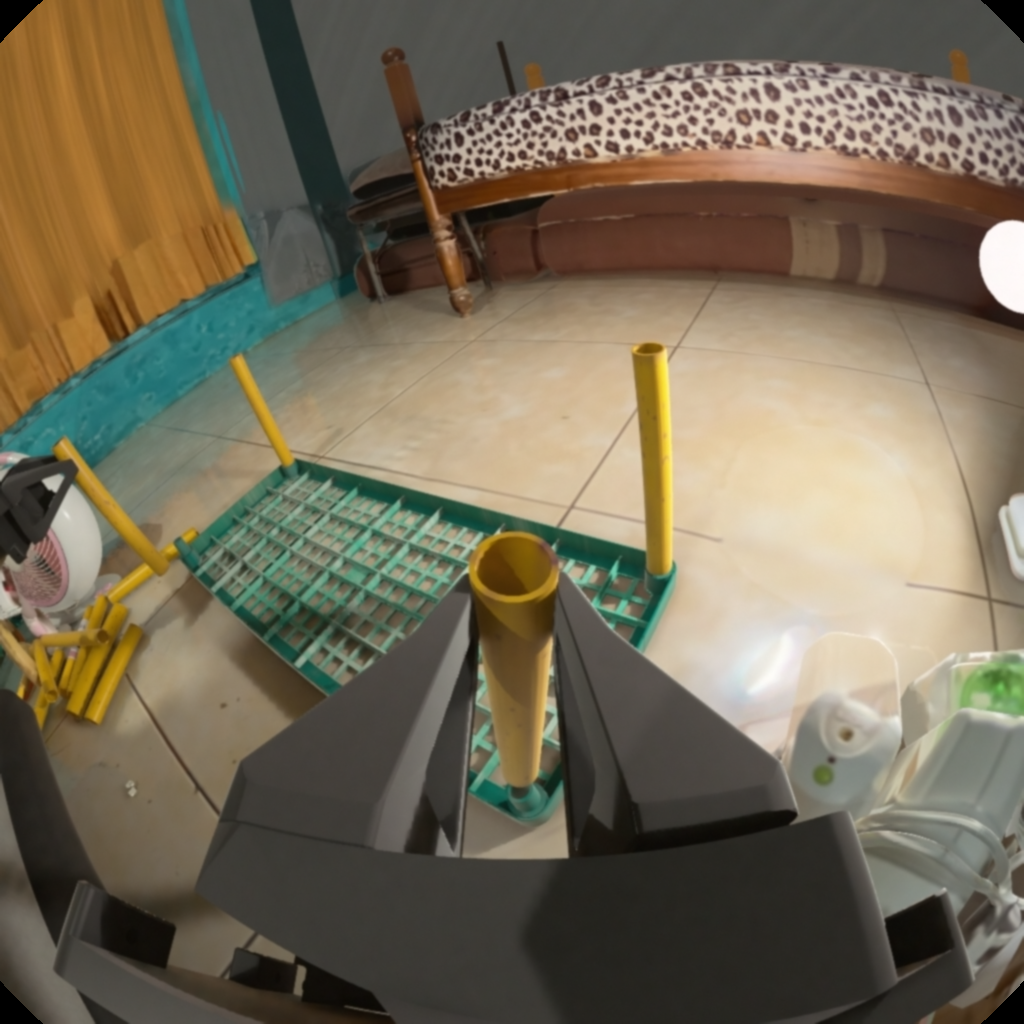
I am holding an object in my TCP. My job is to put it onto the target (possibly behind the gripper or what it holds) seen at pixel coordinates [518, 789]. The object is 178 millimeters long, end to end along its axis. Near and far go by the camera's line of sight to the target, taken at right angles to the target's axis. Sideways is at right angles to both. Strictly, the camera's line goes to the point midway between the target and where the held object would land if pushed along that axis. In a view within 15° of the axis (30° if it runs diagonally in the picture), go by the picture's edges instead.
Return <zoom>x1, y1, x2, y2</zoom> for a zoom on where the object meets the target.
<zoom>460, 710, 560, 810</zoom>
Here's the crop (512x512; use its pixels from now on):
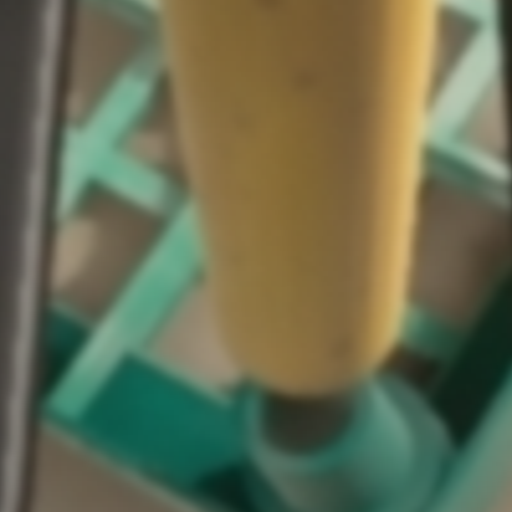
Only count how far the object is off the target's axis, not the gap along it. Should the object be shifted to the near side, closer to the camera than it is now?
Yes
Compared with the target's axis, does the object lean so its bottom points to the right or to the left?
left
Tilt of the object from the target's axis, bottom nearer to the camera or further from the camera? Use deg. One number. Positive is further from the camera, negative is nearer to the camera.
10
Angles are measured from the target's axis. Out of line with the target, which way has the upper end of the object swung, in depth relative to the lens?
Toward the lens
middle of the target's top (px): (302, 405)
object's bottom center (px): (307, 308)
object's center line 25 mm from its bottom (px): (305, 246)
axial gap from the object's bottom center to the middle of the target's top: 11 mm
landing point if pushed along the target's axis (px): (328, 340)
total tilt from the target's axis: 12 degrees
